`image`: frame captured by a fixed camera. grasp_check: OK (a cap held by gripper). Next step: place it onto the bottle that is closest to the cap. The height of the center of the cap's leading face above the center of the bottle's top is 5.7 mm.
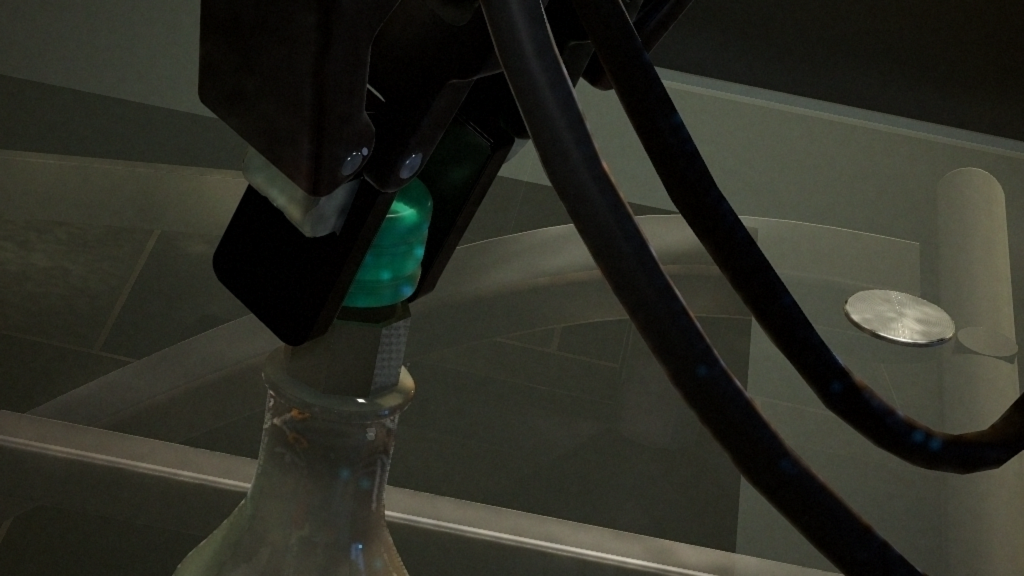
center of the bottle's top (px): (353, 299)
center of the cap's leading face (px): (342, 272)
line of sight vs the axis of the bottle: 64°
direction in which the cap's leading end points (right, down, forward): [-0.20, 0.88, 0.44]
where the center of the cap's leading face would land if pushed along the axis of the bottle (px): (337, 302)
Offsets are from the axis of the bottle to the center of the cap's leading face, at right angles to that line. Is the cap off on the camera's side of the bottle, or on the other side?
the camera's side
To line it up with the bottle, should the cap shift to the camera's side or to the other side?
the other side
